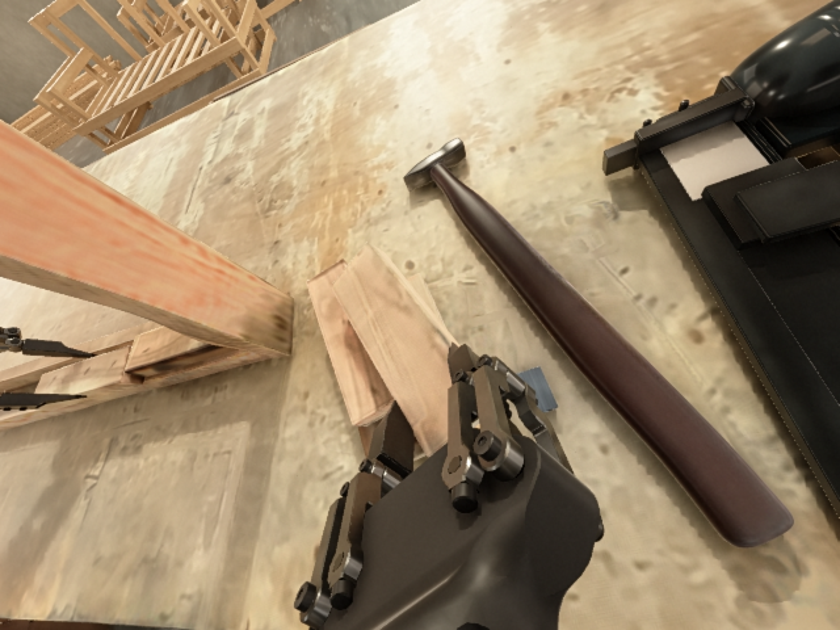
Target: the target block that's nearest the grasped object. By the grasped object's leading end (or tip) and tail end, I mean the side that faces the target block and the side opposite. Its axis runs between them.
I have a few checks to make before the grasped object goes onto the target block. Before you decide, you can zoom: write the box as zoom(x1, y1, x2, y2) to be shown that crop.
zoom(250, 210, 640, 600)
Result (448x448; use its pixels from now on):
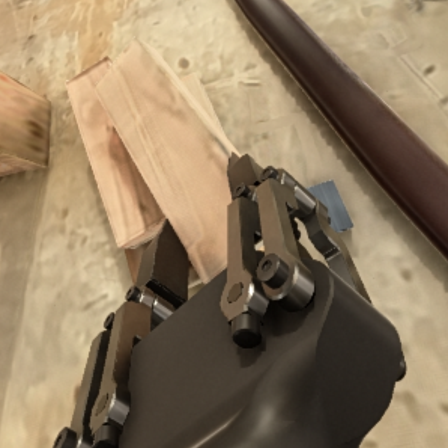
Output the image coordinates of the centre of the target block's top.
(201,163)
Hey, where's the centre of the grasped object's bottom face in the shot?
(184,145)
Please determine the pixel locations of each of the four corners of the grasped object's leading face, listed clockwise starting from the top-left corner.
(155,49), (293,219), (224,278), (113,96)
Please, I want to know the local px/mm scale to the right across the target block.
1.3
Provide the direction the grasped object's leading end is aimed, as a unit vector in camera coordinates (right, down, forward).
[0.52, 0.24, 0.82]
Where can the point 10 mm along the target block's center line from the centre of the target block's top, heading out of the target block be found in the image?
(197,159)
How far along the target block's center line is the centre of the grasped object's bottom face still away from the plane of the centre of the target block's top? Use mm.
Unclear from this far: roughly 24 to 50 mm. A closer look would help.
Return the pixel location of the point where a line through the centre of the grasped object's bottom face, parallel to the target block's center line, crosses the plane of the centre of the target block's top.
(200,160)
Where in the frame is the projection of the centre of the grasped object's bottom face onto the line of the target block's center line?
(185,148)
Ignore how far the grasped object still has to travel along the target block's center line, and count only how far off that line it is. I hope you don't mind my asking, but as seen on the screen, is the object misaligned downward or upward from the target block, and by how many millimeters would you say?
Upward, 2.2 mm
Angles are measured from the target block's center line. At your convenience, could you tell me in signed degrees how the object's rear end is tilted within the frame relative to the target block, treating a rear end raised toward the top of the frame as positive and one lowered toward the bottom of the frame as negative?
-7°
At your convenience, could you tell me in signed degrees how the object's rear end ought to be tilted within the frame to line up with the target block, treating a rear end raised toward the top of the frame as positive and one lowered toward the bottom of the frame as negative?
+7°
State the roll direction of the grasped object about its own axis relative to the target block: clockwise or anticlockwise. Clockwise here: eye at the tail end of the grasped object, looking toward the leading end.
Anticlockwise
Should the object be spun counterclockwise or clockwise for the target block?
Clockwise
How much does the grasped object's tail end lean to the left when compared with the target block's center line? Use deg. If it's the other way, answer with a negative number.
+14
